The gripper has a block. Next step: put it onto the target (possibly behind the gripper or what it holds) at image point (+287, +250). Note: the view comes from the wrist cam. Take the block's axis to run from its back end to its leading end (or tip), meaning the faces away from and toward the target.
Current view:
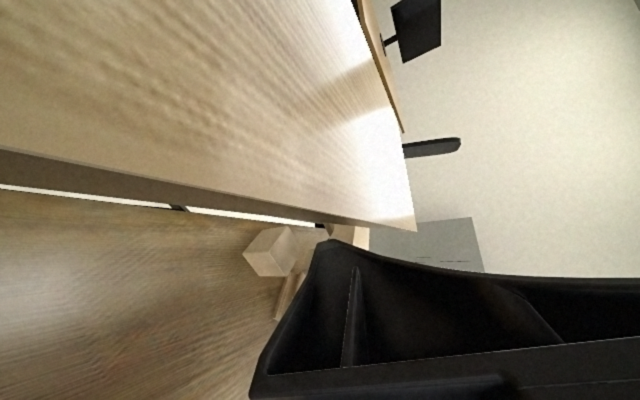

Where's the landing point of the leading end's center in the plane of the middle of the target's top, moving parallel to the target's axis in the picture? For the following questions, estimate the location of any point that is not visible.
(287, 250)

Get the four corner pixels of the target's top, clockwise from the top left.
(288, 224), (302, 249), (287, 278), (268, 252)

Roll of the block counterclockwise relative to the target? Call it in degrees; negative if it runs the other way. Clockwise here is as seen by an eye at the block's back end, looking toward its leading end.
1

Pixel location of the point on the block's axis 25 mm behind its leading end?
(356, 243)

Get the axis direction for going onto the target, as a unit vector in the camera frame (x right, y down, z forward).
[-0.86, 0.18, 0.49]

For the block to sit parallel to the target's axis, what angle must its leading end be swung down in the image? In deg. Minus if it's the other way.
-3

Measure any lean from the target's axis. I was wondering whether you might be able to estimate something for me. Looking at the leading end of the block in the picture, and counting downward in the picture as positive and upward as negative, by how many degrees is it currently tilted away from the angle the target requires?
+3°

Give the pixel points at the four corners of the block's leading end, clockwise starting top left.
(324, 208), (336, 234), (320, 301), (300, 269)

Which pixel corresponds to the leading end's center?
(322, 248)

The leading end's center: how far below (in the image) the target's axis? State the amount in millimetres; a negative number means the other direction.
0

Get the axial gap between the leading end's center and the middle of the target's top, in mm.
33 mm

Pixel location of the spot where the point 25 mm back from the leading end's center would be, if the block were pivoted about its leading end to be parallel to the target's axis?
(355, 246)

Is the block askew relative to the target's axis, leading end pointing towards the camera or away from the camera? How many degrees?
Towards, 5°

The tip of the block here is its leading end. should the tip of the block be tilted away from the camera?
yes

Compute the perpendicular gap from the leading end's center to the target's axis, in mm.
0 mm
